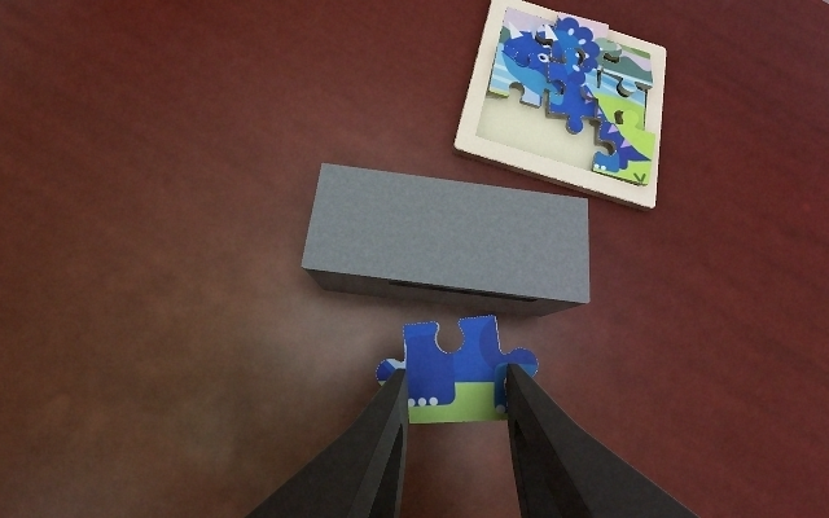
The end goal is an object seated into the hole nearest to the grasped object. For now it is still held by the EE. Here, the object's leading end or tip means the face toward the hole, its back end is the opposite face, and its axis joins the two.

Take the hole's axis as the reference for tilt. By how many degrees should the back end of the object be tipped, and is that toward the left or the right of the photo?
10°, toward the left.
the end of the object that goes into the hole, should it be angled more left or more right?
right
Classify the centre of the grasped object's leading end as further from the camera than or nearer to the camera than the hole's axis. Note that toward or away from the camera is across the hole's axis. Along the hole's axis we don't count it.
Nearer
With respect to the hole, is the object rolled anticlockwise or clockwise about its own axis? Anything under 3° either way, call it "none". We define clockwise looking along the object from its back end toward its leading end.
Anticlockwise
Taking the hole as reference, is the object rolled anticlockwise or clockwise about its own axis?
Anticlockwise
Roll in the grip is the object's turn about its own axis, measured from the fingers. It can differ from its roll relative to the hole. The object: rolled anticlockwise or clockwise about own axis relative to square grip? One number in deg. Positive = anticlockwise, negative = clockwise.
12
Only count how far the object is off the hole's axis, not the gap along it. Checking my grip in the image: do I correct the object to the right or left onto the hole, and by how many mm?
Right, 3.9 mm
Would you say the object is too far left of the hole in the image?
Yes
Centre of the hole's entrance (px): (462, 291)
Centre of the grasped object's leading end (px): (448, 320)
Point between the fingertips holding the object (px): (455, 382)
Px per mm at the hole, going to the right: 2.8
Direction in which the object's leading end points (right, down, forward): [-0.07, -0.95, 0.29]
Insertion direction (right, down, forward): [0.11, -0.96, 0.27]
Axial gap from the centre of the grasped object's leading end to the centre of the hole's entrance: 12.3 mm
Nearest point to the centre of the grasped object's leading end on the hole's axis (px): (459, 326)
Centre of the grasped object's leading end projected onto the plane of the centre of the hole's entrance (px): (451, 282)
